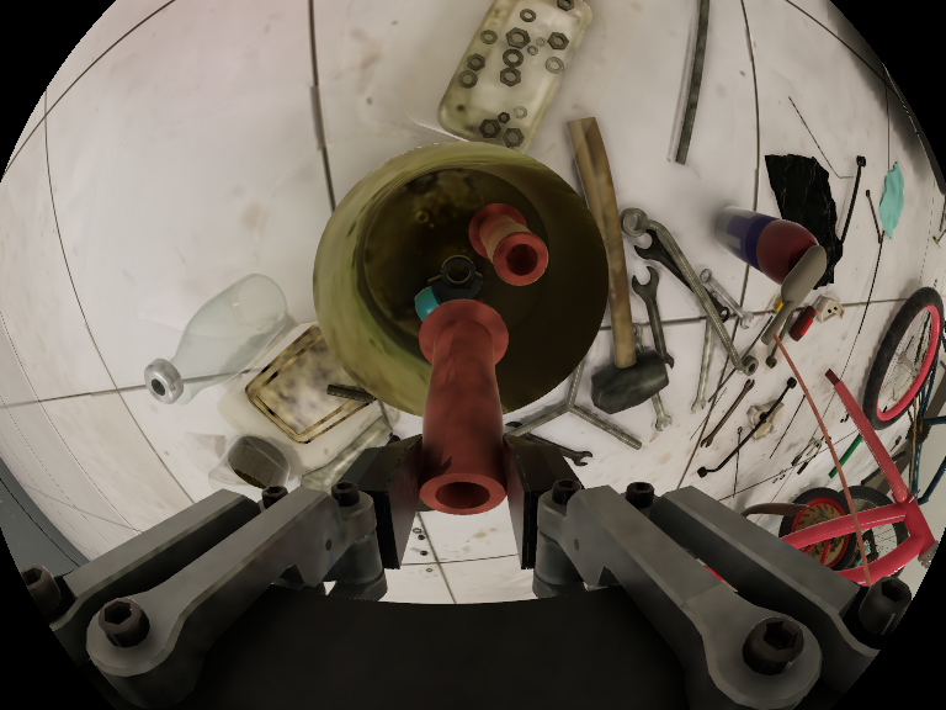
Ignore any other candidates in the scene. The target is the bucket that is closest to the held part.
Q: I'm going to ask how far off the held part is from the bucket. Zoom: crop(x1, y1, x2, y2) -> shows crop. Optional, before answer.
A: crop(150, 10, 700, 560)
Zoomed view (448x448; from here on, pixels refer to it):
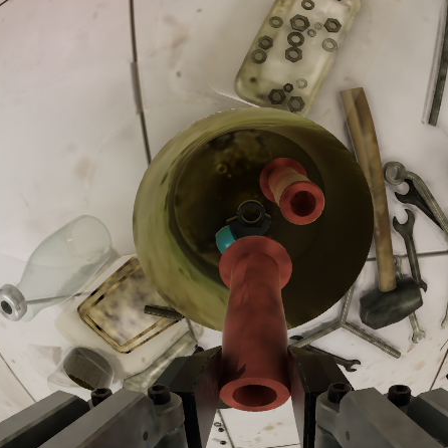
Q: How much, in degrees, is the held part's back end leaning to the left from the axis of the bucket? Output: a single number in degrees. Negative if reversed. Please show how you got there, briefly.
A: Leading end at (255, 266)
50 mm back along its center line: (255, 327)
If it were straight, that would be at (261, 317)
The difference has a component of 7.5 px to the left
At about 2.22 px/mm, that's 7.5 / 2.22 = 3.4 mm
Its back end leans asin(3.4 / 50) = 4° that way, so its leading end points to the right
Answer: 4
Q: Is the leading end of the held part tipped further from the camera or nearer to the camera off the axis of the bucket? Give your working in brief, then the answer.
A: If it were straight, the held part would be seen about 27° from end-on
It's seen about 34° from end-on
Its back end leans 34 - 27 = 7° further from the camera, so its leading end points nearer to the camera
Answer: Nearer
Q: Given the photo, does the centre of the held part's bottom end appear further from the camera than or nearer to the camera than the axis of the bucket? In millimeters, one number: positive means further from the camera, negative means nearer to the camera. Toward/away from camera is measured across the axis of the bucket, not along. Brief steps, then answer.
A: Leading end at (255, 266), bucket at (255, 237)
Gap along the axis ≈ 21.0 mm
Pushed straight in, it lands at (254, 252)
Its miss has a component of 15.1 px further from the camera
Scale that way ≈ 1.41 px/mm
Offset = 15.1 / 1.41 = 10.7 mm
Answer: 10.7
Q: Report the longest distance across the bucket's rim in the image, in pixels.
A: 238
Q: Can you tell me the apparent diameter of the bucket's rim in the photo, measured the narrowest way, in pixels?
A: 223
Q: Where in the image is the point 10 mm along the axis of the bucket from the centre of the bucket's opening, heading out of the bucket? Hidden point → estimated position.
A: (255, 242)
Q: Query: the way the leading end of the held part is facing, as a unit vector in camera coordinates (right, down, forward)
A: [-0.02, -0.60, 0.80]
